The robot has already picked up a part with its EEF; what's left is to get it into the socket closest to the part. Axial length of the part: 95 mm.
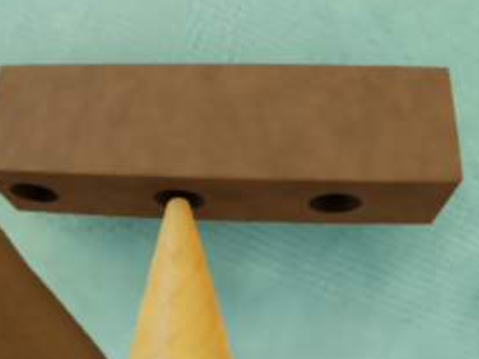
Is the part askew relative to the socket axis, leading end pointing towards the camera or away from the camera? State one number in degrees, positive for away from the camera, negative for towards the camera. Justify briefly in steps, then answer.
If it were straight, the part would be seen about 69° from end-on
It's seen about 67° from end-on
Its rear end leans 69 - 67 = 2° towards the camera, so its leading end points away from the camera
=> +2
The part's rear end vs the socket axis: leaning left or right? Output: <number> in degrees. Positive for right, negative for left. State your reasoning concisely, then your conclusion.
Leading end at (178,198)
30 mm back along its center line: (179,314)
If it were straight, that would be at (166,315)
The difference has a component of 12.5 px right
At about 4.23 px/mm, that's 12.5 / 4.23 = 3.0 mm
Its rear end leans asin(3.0 / 30) = 6° that way, so its leading end points left
=> +6
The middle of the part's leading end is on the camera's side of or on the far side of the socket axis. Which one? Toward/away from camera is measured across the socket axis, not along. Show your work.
Leading end at (178,198), socket at (179,199)
Gap along the axis ≈ 2.6 mm
Pushed straight in, it lands at (179,189)
Its miss has a component of 10.4 px towards the camera
Scale that way ≈ 1.37 px/mm
Offset = 10.4 / 1.37 = 7.6 mm
=> camera's side
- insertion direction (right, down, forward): [0.10, -0.88, 0.46]
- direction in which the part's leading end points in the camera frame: [0.00, -0.86, 0.51]
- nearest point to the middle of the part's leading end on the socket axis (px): (178,209)
